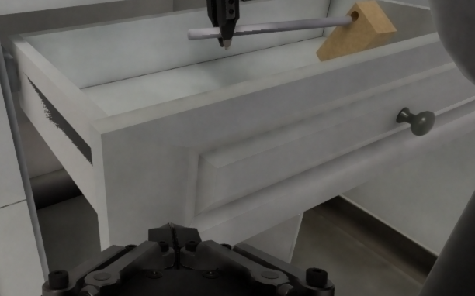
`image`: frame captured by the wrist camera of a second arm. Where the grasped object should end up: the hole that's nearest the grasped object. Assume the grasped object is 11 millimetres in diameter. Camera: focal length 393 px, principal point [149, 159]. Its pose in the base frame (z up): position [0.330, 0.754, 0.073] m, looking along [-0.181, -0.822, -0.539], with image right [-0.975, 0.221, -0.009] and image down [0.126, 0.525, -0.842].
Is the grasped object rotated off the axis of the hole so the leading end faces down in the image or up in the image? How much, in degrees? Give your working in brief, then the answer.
Leading end at [349, 20]
50 mm back along its center line: [315, 23]
If it were straight, that would be at [315, 24]
The difference has a component of 0.8 px up in the image
At about 0.89 px/mm, that's 0.8 / 0.89 = 0.9 mm
Its tail end leans asin(0.9 / 50) = 1° that way, so its leading end points down in the image
Final answer: 1° down

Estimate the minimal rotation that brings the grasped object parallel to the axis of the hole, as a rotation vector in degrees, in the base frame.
[0, 1, 0]

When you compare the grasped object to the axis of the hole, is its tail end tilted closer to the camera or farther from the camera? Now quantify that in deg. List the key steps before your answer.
If it were straight, the grasped object would be seen about 45° from end-on
It's seen about 45° from end-on
Its tail end leans 45 - 45 = 0°
Final answer: 0°

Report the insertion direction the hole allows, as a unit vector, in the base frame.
[-0.99, -0.13, 0.00]

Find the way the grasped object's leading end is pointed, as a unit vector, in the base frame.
[-0.99, -0.12, -0.02]

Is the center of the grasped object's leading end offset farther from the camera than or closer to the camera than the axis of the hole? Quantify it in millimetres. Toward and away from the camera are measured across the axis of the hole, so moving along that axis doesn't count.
1.6 mm farther

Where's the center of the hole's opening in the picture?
[354, 16]

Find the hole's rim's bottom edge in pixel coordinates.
[354, 21]

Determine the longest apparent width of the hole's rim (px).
11

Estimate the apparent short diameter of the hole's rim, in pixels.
8

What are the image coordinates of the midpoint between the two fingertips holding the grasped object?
[225, 49]

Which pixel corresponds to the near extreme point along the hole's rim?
[358, 15]

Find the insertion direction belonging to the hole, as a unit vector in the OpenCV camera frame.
[0.94, -0.19, 0.28]

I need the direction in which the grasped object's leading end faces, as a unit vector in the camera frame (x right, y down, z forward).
[0.94, -0.18, 0.29]

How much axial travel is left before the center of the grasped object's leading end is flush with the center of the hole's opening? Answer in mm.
6.3 mm

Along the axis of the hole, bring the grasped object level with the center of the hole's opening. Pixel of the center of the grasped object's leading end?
[353, 19]
